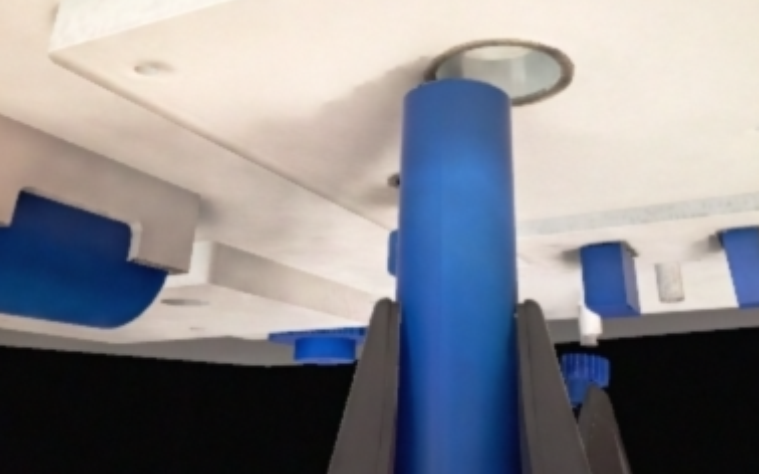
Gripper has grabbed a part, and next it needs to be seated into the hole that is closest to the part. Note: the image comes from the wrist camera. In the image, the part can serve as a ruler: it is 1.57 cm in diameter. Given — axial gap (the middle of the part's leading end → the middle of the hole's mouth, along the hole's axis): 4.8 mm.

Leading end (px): [456, 101]
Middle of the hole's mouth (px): [498, 76]
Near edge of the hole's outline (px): [499, 45]
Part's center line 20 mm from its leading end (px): [456, 238]
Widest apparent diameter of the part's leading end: 109 px
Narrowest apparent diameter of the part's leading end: 45 px
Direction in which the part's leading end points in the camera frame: [0.01, -0.91, 0.42]
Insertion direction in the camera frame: [0.00, -0.90, 0.43]
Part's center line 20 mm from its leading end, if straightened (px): [457, 237]
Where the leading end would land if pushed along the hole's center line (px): [456, 71]
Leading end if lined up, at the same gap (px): [499, 105]
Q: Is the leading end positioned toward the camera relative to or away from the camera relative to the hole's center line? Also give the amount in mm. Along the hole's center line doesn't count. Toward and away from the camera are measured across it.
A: Toward, 1.9 mm
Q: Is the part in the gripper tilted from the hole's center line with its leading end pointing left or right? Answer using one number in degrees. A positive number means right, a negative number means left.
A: 0
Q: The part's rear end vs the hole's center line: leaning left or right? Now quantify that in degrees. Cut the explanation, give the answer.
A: 0 degrees
